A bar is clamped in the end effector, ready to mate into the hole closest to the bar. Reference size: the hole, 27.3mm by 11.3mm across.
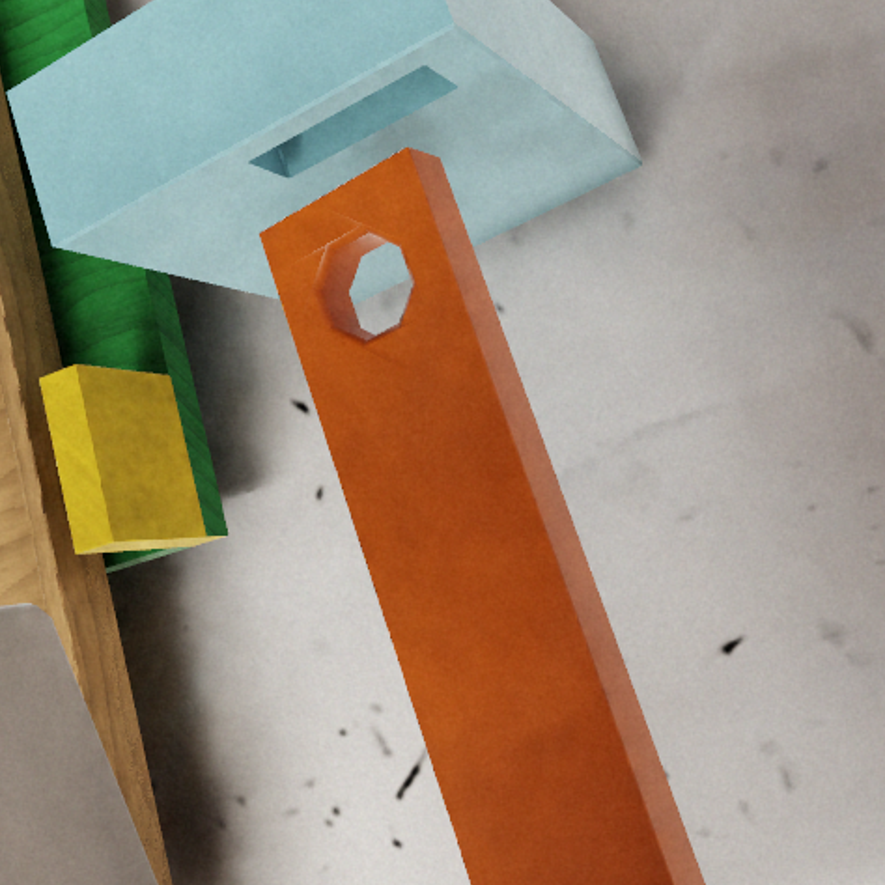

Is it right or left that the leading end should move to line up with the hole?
Right
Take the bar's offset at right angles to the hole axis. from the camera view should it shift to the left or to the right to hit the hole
to the right
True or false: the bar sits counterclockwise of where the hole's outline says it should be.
True.
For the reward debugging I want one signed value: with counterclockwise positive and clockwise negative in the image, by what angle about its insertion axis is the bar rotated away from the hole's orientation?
6°
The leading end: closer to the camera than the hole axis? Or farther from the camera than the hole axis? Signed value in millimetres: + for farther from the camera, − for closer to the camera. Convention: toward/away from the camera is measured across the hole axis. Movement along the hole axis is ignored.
-5
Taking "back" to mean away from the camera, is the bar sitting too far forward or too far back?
too far forward
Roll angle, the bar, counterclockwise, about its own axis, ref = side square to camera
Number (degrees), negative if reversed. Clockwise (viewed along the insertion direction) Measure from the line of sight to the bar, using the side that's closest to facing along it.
+28
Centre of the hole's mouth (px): (353, 124)
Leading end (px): (347, 195)
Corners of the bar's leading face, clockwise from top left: (257, 233), (407, 144), (440, 155), (293, 240)
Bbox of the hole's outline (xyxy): [246, 64, 459, 178]
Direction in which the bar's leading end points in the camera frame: [-0.31, -0.92, 0.24]
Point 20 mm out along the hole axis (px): (402, 262)
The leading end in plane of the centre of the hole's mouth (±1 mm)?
No
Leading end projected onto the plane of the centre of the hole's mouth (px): (320, 119)
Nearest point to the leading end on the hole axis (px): (379, 198)
